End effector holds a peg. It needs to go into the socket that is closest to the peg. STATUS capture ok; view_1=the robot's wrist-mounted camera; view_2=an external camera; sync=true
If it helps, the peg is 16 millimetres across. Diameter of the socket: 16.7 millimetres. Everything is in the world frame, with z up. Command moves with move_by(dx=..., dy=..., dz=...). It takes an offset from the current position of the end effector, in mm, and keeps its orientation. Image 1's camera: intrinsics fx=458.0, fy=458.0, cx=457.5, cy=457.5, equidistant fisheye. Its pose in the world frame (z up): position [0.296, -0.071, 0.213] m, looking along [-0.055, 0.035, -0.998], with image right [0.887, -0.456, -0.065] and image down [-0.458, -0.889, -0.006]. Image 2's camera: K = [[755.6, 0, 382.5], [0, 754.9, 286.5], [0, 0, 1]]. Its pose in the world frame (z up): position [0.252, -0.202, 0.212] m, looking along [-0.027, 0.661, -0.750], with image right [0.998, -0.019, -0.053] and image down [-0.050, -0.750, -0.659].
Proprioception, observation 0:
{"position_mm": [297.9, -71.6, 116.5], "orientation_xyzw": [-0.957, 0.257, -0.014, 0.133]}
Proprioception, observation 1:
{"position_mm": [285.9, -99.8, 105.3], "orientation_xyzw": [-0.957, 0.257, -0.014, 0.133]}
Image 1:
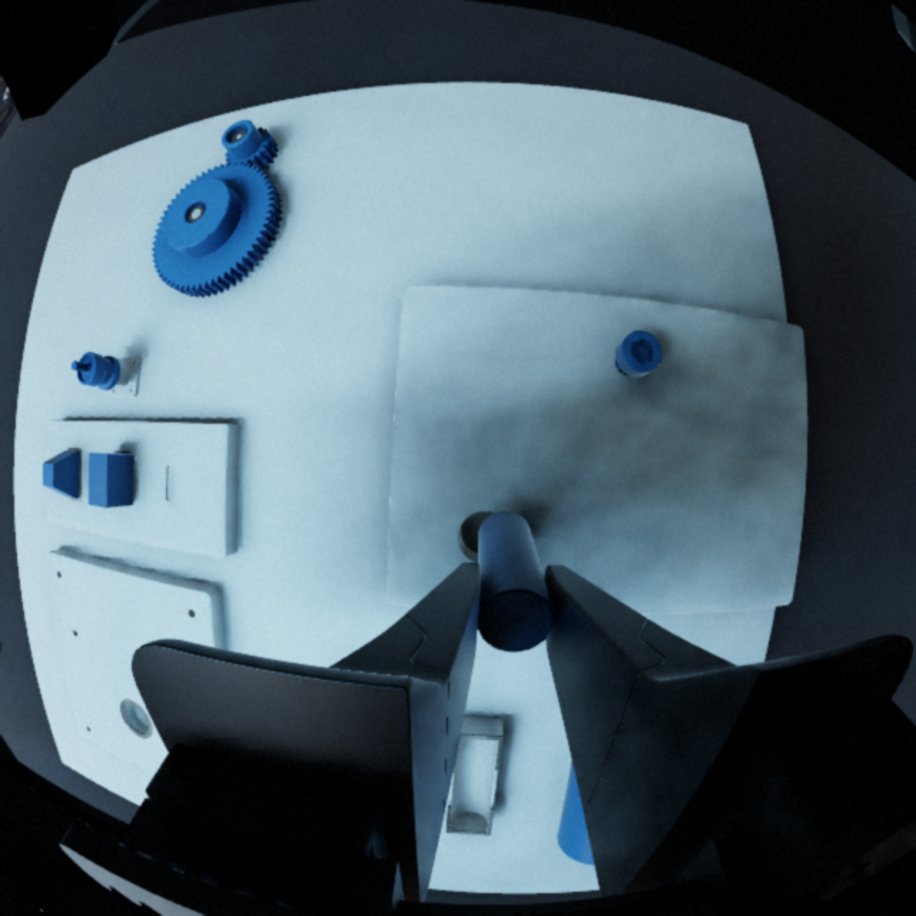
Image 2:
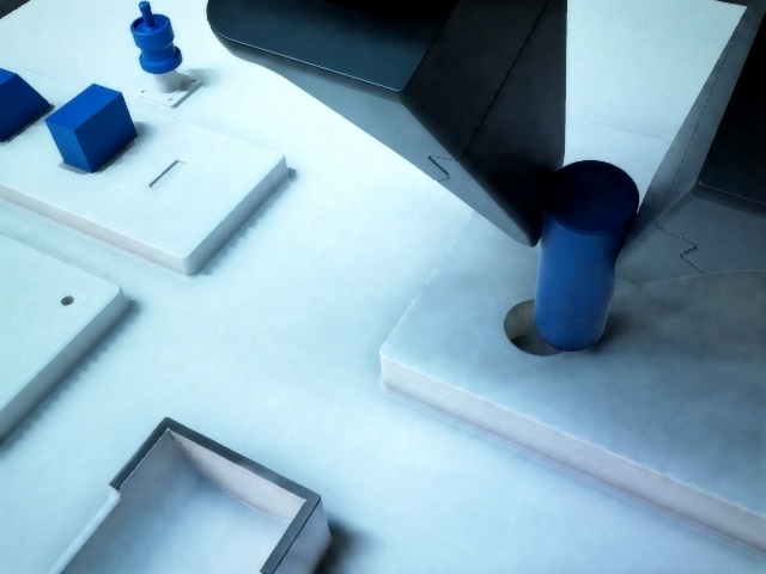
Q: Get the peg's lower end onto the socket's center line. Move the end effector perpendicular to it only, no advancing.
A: move_by(dx=-5.9, dy=1.5, dz=0.0)
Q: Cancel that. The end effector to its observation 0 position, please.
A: move_by(dx=12.0, dy=28.2, dz=11.2)
